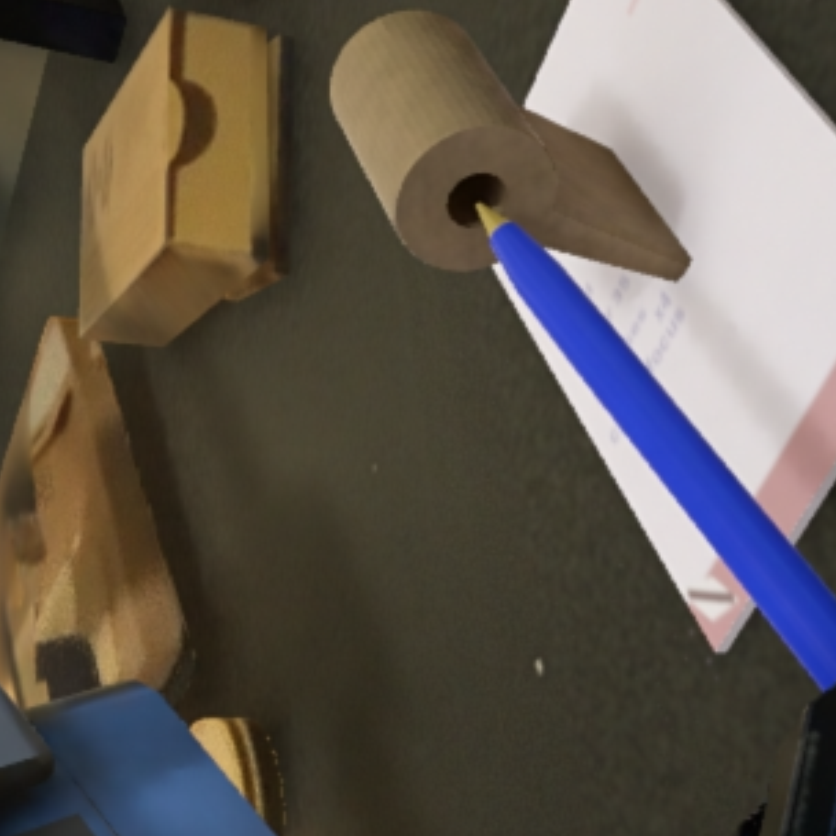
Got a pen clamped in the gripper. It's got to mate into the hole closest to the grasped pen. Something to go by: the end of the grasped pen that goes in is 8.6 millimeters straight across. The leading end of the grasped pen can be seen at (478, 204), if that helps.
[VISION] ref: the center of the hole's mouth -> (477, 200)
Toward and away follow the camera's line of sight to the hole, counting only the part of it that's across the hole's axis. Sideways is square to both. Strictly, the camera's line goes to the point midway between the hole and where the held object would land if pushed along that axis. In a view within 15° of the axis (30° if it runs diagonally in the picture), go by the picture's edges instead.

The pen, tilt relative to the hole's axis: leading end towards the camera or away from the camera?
towards
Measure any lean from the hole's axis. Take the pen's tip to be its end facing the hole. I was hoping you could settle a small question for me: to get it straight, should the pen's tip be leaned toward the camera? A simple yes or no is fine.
No
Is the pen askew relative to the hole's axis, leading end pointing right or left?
left
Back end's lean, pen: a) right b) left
a
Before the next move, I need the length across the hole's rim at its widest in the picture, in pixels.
64
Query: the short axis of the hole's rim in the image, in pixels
51
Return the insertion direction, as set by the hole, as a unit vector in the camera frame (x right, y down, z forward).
[-0.39, -0.65, 0.66]
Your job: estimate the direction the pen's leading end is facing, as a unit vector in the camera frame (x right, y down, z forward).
[-0.49, -0.64, 0.59]
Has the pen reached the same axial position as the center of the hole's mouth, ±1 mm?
yes
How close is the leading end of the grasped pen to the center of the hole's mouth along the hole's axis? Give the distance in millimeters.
0.8 mm
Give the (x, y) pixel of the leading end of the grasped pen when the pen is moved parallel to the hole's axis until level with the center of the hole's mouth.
(477, 202)
